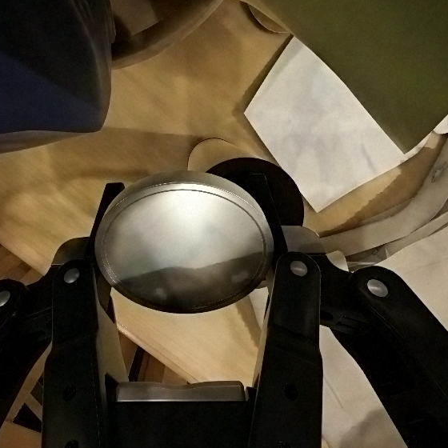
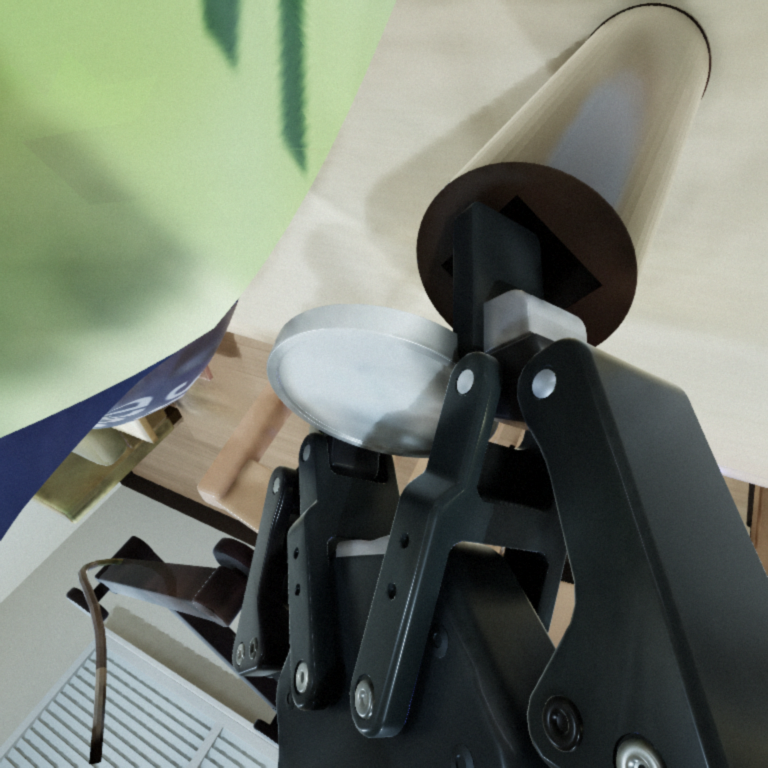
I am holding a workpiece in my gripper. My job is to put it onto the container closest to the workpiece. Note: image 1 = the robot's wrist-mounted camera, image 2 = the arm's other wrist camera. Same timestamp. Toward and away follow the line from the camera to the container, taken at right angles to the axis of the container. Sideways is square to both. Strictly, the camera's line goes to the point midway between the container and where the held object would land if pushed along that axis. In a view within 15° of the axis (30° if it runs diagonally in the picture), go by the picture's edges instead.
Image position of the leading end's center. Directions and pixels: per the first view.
[184, 243]
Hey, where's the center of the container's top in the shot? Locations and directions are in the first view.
[244, 216]
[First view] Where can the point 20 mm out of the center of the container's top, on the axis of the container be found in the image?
[254, 234]
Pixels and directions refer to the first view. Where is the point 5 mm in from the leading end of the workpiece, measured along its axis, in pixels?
[184, 254]
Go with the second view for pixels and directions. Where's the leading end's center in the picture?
[386, 380]
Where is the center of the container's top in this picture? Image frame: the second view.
[516, 274]
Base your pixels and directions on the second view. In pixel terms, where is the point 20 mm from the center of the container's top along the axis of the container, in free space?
[487, 320]
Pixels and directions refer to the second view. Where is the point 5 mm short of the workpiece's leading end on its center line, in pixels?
[381, 397]
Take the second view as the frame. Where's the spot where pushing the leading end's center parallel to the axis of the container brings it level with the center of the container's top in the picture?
[438, 310]
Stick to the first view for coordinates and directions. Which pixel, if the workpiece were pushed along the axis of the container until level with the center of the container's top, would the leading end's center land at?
[186, 212]
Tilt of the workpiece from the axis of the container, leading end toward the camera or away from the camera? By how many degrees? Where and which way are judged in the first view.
18° toward
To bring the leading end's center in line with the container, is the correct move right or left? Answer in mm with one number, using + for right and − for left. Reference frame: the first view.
25.0
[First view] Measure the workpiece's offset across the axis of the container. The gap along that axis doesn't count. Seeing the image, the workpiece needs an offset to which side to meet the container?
The right
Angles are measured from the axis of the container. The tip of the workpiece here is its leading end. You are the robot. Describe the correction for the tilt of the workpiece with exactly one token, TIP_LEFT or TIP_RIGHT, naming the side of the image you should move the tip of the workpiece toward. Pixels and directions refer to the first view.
TIP_LEFT
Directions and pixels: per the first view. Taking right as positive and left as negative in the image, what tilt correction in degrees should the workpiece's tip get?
-4°
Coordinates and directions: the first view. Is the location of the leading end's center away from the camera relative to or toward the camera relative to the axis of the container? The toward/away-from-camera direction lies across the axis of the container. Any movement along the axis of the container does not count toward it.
toward
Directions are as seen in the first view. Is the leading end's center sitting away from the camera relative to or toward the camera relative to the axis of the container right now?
toward
